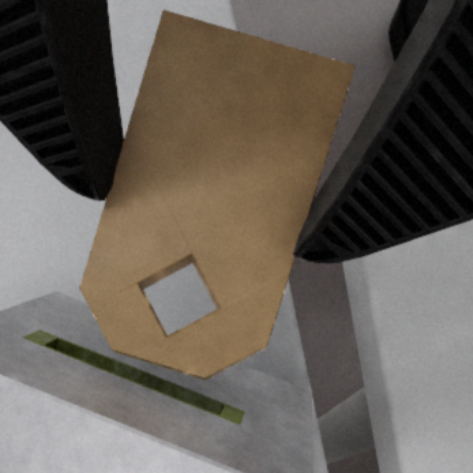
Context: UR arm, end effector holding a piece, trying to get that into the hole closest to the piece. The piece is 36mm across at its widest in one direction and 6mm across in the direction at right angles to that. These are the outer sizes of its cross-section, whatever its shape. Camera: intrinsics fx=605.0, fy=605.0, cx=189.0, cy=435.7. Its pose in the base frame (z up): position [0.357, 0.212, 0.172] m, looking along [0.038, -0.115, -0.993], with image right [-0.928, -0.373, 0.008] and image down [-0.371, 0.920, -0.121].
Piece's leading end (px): (159, 365)
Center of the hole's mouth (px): (136, 375)
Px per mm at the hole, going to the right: 5.1
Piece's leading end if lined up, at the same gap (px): (143, 351)
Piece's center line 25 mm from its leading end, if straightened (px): (204, 233)
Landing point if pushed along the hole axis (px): (151, 390)
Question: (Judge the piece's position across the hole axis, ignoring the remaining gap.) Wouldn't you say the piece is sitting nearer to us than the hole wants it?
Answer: Yes
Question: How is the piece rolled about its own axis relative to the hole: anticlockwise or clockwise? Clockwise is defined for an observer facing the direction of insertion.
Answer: Anticlockwise
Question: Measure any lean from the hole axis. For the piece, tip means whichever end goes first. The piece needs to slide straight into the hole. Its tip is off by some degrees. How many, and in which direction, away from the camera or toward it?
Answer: 21 degrees, toward the camera.
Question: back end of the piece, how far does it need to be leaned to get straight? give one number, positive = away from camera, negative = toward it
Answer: -21°
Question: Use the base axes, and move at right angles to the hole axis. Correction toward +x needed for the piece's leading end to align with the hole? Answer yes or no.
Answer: Yes
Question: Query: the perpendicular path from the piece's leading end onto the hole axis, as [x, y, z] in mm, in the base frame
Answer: [4.4, -2.3, -3.9]
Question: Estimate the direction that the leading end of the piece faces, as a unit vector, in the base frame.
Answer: [-0.08, 0.98, -0.16]
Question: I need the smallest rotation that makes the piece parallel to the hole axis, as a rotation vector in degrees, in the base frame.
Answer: [-21, -2, -4]
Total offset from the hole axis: 6.3 mm
